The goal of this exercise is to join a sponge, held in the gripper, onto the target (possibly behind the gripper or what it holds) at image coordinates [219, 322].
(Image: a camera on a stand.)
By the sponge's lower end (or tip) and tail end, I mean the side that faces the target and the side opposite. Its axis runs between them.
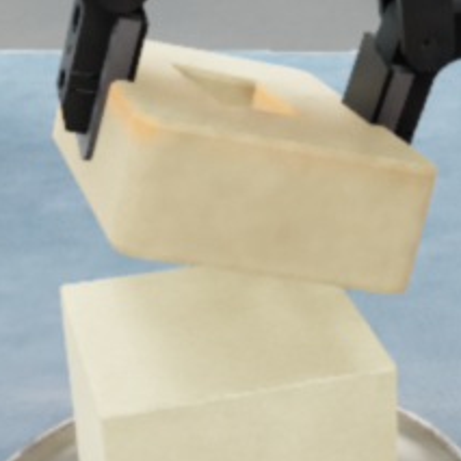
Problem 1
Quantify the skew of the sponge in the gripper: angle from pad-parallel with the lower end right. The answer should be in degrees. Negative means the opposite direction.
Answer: 0.0
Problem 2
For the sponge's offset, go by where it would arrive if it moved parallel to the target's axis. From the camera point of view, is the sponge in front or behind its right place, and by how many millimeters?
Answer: Behind, 8 mm
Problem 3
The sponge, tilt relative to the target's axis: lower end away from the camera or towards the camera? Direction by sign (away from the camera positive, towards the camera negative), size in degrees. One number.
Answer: -8.9
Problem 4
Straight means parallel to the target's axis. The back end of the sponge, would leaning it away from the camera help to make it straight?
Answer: No
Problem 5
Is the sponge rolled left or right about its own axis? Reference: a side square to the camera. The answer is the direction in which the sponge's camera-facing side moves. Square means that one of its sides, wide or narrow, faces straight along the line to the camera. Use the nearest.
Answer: right
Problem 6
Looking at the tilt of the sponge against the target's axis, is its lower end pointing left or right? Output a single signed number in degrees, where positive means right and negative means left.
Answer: -15.3
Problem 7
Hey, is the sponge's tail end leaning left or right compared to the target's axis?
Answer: right
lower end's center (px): (214, 210)
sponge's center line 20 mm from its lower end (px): (231, 131)
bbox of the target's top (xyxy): [57, 246, 399, 415]
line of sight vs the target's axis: 62.5 deg
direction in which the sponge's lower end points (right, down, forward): [-0.23, 0.93, 0.28]
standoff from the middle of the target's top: 27 mm
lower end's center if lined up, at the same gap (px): (213, 223)
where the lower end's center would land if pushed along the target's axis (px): (220, 307)
